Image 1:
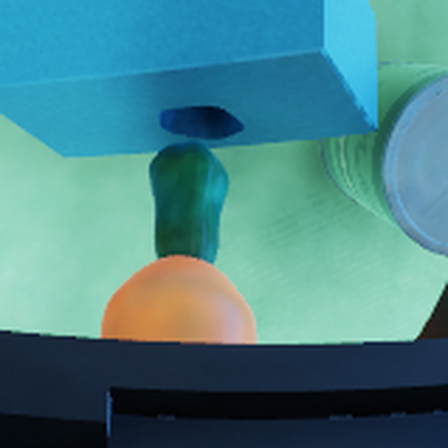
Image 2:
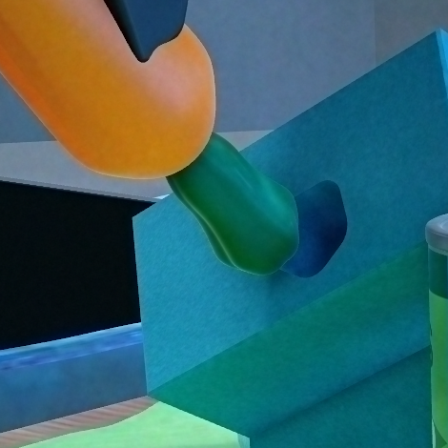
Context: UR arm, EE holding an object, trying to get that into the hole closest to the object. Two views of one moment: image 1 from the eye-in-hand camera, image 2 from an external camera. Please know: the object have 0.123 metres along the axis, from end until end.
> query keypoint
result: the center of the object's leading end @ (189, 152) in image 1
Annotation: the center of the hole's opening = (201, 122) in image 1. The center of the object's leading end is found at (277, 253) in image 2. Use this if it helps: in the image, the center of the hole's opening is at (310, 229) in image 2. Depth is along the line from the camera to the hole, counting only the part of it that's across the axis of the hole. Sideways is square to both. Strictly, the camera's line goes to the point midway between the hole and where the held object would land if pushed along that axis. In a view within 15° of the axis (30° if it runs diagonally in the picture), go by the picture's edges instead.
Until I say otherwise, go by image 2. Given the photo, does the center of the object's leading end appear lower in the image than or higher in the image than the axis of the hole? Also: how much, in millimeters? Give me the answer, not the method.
lower, 6.7 mm

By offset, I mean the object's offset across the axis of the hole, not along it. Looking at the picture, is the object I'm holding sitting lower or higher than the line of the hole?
lower
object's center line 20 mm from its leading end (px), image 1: (185, 226)
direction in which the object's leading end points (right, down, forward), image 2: [0.51, 0.58, 0.63]
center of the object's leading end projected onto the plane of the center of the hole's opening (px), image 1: (191, 132)
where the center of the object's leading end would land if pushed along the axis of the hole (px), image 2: (294, 262)
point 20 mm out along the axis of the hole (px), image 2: (236, 190)

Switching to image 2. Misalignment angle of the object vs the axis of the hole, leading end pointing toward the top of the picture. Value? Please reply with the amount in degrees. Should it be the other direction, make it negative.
-17.5
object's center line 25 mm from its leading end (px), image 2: (200, 165)
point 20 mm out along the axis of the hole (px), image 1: (193, 210)

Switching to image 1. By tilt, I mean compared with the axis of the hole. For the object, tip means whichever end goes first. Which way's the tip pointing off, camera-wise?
Away from the camera.

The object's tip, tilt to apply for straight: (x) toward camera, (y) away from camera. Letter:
x

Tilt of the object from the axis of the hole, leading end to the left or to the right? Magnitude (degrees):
left, 1.5°

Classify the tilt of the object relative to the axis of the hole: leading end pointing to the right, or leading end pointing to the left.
left
